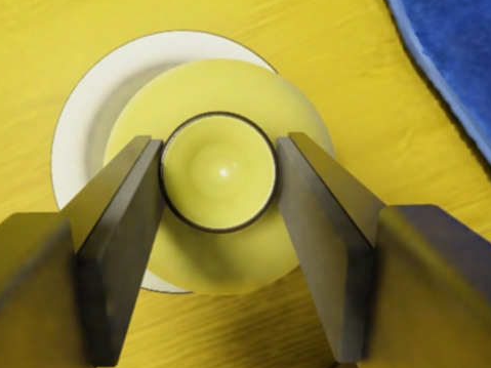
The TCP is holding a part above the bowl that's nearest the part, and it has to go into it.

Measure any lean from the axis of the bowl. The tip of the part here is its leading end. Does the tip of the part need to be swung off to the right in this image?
Yes.
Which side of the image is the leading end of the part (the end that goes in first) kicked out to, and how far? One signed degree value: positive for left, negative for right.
4°
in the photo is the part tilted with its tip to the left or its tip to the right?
left
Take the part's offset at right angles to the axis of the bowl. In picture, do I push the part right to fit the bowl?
No
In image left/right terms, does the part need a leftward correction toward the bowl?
Yes
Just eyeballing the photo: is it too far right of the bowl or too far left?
It's too far right.
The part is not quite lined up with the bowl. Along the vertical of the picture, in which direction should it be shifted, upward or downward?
Upward
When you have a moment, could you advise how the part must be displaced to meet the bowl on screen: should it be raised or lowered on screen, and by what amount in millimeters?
Raised, 5.5 mm
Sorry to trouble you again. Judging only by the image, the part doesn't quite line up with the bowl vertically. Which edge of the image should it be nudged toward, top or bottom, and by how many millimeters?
Top, 5.5 mm
